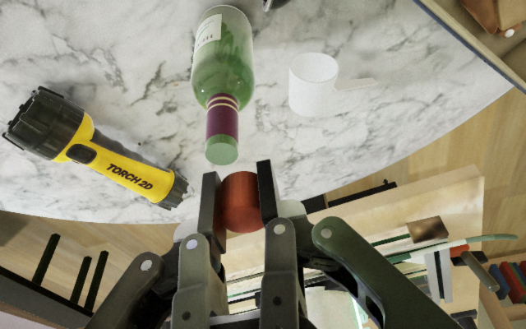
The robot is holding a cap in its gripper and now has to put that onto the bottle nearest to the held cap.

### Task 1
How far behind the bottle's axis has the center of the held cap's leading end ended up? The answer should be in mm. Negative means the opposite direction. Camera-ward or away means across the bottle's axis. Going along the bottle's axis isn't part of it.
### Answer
-11.8

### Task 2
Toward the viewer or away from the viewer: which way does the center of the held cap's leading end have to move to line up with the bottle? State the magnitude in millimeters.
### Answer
Away, 11.8 mm

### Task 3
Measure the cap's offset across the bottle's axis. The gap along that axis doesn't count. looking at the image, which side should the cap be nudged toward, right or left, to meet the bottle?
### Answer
left

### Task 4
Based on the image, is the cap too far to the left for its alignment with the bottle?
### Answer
No

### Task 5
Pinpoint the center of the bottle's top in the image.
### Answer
(221, 154)

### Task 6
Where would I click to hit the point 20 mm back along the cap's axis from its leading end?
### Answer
(244, 217)

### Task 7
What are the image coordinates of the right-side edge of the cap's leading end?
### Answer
(266, 186)

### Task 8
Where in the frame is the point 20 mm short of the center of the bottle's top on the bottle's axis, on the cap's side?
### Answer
(221, 179)

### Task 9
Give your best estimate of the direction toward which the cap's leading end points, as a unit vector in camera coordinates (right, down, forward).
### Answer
[-0.07, -0.70, 0.71]

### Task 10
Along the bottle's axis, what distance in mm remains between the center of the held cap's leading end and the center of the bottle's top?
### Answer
34.5 mm

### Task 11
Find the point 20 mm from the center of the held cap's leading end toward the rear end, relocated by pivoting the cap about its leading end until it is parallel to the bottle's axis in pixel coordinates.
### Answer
(244, 218)
